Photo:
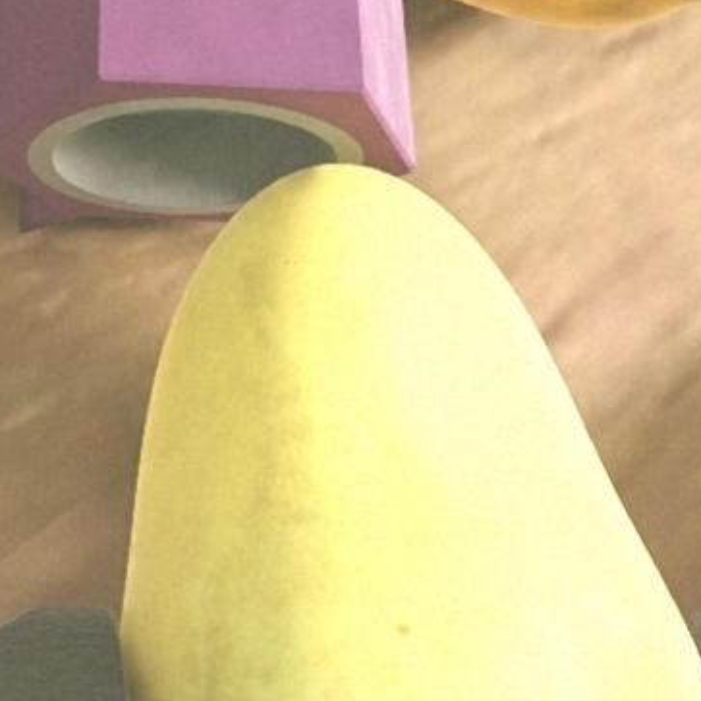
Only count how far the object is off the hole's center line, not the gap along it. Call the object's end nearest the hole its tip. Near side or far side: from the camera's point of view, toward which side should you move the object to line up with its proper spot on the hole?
Far side
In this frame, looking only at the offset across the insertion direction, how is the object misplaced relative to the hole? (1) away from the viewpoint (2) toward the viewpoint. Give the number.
2
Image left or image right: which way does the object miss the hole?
Image right
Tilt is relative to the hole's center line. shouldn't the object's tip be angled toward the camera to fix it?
yes
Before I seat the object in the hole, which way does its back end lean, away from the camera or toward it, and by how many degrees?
Toward the camera, by 3 degrees.
